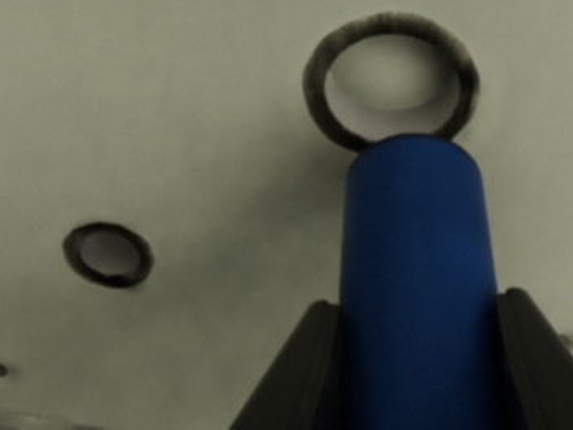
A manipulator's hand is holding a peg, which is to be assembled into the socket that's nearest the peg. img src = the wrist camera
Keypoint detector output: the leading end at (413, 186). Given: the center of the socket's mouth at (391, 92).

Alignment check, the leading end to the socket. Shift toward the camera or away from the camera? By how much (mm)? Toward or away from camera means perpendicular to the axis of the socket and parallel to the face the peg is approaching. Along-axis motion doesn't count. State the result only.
Toward, 1.5 mm
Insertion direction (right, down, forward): [0.02, -0.52, 0.85]
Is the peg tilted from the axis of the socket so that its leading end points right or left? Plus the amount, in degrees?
Left, 1°
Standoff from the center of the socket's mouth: 16.4 mm
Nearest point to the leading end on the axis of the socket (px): (392, 175)
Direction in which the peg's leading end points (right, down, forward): [0.01, -0.51, 0.86]
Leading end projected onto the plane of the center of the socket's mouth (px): (410, 101)
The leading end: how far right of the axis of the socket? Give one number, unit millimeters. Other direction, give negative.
2.4
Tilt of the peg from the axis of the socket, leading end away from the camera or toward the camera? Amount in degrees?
Away, 1°
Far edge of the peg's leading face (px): (413, 238)
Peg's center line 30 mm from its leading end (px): (423, 405)
